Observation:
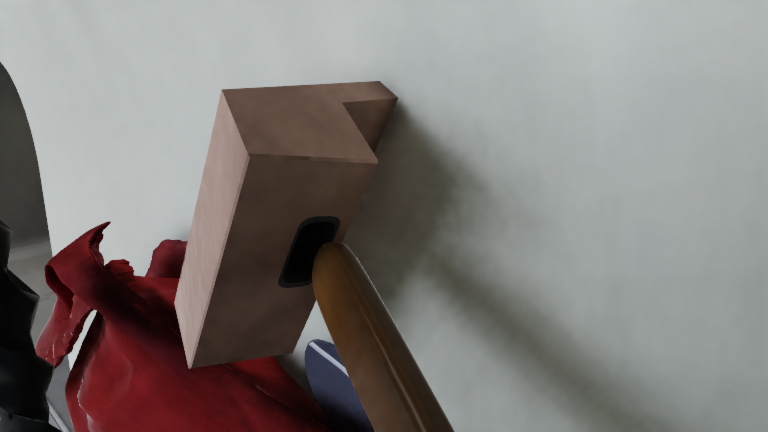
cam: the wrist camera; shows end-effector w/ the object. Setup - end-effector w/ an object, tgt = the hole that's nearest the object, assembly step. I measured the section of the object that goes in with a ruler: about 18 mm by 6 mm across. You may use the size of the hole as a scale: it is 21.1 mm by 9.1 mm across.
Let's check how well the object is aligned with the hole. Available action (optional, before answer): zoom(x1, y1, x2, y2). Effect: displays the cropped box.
zoom(200, 182, 450, 432)
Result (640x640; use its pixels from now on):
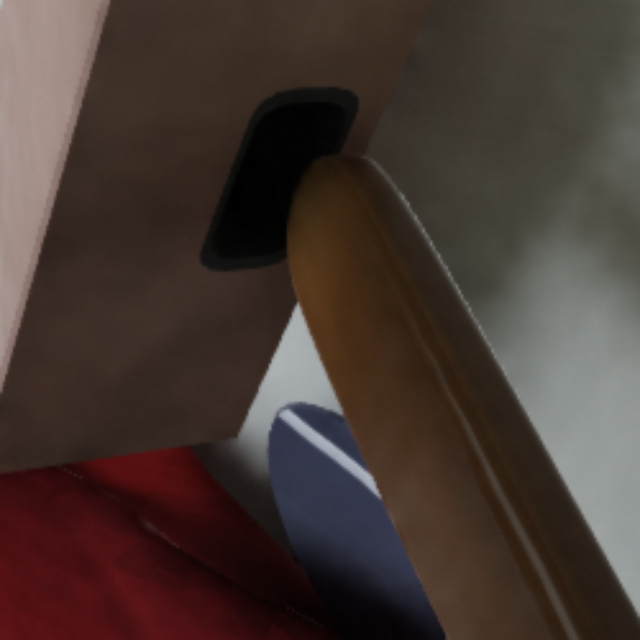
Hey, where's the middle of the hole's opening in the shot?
(277, 183)
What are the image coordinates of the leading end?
(316, 183)
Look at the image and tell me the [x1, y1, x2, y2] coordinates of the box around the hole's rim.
[211, 102, 345, 258]
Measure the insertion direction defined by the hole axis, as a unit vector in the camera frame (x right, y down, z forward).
[-0.40, -0.68, 0.61]
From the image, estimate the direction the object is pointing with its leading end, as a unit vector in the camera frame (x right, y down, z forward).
[-0.40, -0.63, 0.67]
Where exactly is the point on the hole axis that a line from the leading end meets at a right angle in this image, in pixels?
(280, 191)
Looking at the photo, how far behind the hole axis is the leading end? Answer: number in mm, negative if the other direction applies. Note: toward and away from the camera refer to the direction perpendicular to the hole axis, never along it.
1
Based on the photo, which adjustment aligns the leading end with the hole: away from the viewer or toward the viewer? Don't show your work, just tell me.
Toward
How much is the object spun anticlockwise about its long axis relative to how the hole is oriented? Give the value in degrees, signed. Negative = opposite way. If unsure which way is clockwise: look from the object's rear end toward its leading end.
2
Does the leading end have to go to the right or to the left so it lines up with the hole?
Left
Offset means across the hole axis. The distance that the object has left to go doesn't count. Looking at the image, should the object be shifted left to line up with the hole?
Yes
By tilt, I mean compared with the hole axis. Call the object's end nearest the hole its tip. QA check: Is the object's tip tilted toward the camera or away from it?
The tip is tilted 4° away from the camera.
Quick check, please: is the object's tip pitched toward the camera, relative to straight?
No
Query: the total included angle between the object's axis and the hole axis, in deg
4
